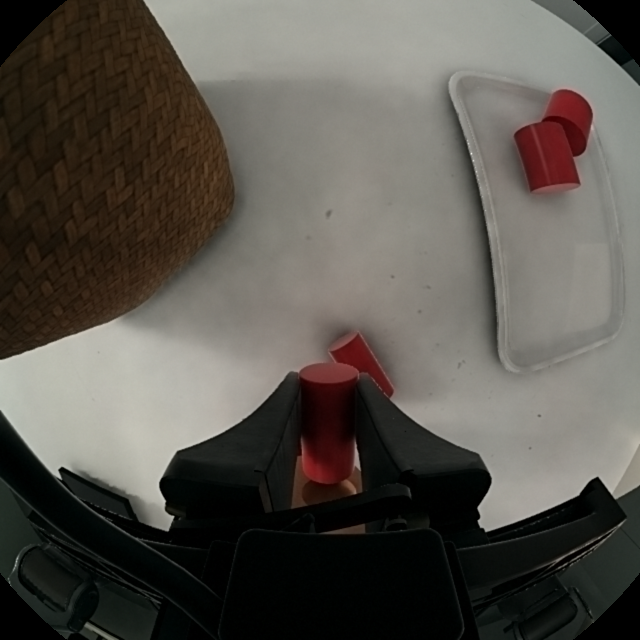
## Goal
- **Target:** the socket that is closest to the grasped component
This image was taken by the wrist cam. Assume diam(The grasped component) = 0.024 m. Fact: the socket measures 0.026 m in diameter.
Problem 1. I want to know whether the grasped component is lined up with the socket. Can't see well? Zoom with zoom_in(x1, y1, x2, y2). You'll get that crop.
zoom_in(260, 340, 510, 590)
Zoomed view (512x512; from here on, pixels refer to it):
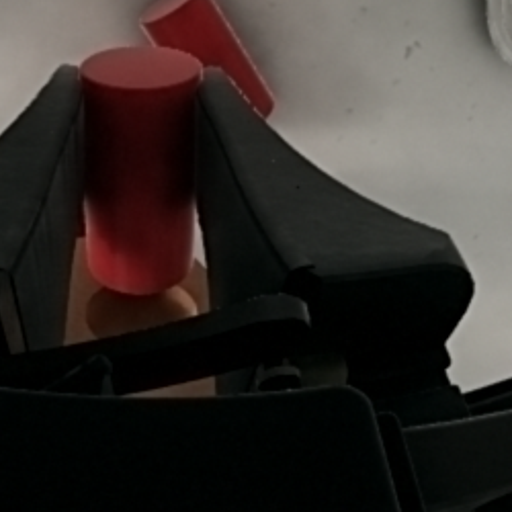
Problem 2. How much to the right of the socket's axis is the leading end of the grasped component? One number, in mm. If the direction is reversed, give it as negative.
0
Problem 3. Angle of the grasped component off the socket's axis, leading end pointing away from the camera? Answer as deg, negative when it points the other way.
1
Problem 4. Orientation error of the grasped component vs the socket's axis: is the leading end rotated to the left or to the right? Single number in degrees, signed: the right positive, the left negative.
0
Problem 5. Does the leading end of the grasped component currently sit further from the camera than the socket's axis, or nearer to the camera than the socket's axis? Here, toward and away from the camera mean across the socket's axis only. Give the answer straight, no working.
further
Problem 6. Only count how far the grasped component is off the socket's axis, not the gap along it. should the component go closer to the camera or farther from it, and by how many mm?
closer to the camera, 5 mm
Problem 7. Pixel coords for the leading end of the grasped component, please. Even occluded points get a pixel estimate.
(140, 260)
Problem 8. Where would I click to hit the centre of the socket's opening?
(141, 312)
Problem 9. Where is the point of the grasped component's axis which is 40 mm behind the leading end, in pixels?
(140, 106)
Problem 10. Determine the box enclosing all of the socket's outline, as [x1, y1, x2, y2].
[84, 277, 197, 351]
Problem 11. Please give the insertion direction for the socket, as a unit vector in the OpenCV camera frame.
[0.01, 0.99, 0.17]
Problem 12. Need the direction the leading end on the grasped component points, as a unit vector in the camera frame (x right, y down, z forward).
[0.01, 0.98, 0.18]
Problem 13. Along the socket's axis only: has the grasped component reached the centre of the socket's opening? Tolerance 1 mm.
no
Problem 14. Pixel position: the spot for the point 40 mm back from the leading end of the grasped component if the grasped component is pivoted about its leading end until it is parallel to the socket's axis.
(142, 105)
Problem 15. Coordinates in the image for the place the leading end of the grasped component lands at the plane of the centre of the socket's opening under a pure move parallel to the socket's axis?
(140, 298)
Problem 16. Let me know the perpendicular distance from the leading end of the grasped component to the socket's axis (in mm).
5 mm
